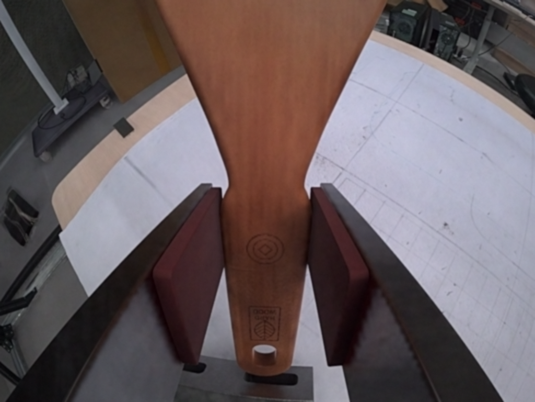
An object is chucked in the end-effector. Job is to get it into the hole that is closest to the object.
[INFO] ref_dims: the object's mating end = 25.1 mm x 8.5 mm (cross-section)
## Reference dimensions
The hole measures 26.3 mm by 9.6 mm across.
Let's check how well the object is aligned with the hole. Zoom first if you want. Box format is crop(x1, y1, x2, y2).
crop(180, 180, 400, 400)
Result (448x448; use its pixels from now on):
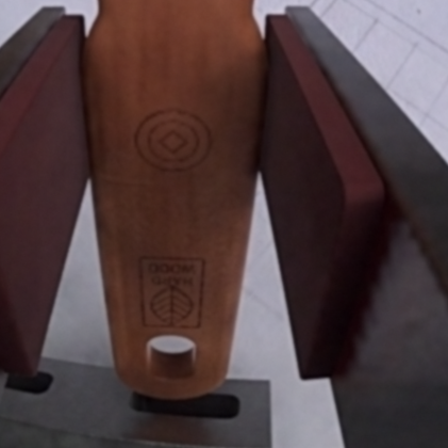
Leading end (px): (171, 388)
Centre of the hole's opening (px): (184, 403)
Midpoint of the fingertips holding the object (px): (174, 89)
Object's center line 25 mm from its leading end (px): (171, 334)
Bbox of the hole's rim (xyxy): [126, 386, 240, 420]
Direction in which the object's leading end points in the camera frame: [-0.01, 0.90, 0.43]
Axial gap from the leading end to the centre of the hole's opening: 3.2 mm
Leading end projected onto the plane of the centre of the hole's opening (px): (171, 397)
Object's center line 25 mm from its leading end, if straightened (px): (172, 303)
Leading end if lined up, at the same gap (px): (185, 394)
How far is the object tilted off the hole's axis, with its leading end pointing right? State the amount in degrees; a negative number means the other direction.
0
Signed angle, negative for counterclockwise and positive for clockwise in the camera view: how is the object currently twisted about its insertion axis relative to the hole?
-6°
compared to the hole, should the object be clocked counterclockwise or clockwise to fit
clockwise
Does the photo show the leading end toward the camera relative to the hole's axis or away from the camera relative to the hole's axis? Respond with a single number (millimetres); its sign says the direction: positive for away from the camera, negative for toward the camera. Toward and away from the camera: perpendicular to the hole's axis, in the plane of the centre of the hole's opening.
2.3
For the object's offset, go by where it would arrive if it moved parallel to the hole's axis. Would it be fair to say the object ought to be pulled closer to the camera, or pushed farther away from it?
pulled
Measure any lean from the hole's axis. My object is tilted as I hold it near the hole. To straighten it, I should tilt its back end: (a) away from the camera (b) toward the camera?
a
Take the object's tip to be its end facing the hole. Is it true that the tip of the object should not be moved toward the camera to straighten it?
No
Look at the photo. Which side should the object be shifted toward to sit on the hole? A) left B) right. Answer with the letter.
B
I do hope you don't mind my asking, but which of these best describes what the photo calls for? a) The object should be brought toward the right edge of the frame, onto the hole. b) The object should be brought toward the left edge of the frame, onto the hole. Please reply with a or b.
a
